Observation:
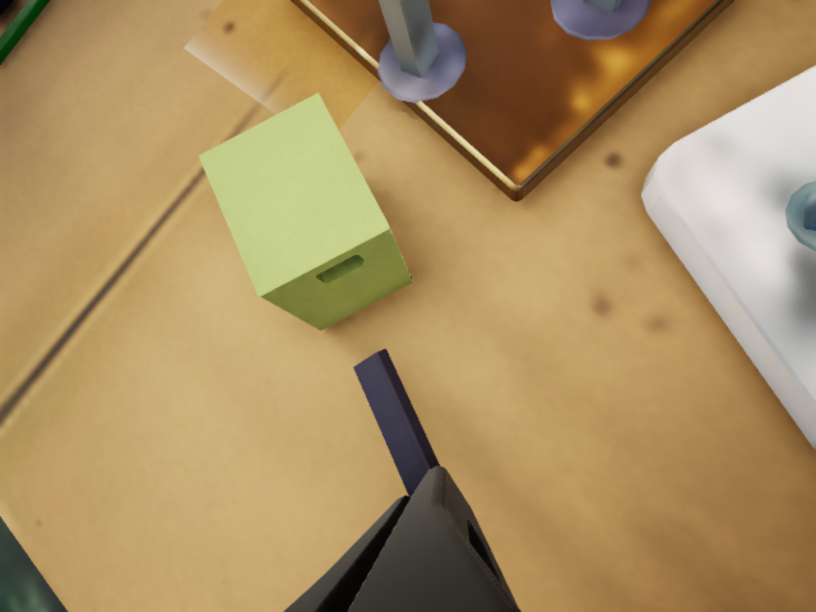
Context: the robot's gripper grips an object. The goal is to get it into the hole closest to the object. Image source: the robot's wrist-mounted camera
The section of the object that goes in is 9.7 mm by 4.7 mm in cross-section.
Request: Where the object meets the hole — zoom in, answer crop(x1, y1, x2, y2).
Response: crop(170, 240, 470, 540)
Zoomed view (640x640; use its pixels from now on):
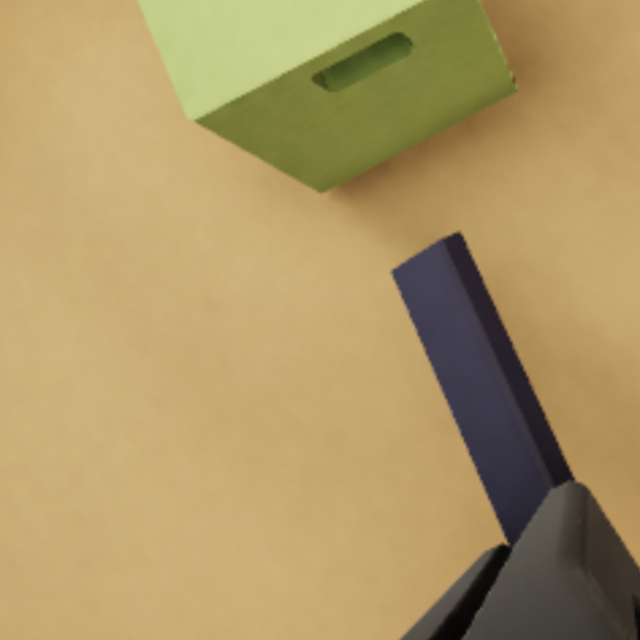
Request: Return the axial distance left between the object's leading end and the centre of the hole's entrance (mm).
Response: 26
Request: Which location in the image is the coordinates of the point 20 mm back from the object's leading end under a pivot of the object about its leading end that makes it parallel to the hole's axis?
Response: (497, 402)
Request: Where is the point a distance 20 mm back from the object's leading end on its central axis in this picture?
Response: (494, 403)
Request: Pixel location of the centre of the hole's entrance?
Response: (365, 63)
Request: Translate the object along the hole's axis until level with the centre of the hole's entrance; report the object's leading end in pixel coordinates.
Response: (337, 66)
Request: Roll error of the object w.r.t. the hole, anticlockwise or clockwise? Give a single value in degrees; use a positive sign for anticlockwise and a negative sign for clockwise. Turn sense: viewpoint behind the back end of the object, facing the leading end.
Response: +29
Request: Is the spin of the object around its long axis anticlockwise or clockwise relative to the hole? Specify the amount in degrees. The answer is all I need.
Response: 29° anticlockwise
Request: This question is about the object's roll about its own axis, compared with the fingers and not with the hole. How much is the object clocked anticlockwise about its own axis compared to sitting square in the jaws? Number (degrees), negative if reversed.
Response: +19
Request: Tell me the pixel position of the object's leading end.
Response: (424, 249)
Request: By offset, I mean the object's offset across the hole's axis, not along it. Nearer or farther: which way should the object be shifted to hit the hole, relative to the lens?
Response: Farther
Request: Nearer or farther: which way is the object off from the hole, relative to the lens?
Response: Nearer
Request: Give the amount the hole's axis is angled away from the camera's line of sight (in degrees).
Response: 67
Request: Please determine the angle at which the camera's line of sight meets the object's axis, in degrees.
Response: 78
